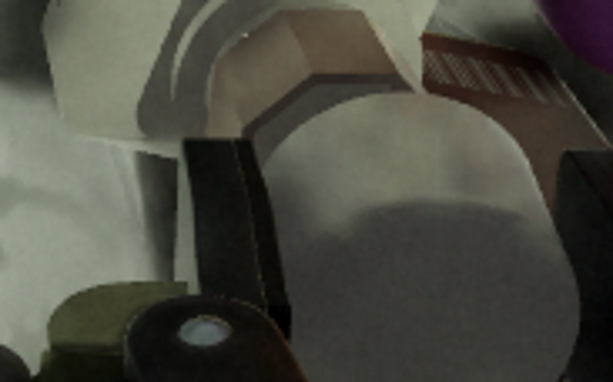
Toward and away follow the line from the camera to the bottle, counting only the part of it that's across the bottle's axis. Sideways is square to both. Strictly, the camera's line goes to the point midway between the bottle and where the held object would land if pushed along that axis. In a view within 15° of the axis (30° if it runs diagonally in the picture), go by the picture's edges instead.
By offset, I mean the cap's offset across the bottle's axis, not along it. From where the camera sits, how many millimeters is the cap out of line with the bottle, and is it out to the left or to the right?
2.5 mm, to the right
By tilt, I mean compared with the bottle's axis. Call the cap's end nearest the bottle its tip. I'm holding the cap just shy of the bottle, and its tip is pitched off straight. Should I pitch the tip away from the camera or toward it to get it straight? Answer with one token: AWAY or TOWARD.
TOWARD
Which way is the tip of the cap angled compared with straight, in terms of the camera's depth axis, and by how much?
Away from the camera, 5.5°
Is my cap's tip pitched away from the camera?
Yes.
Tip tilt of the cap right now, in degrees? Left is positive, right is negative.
-6.4°
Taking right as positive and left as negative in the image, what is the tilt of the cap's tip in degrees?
6.4°
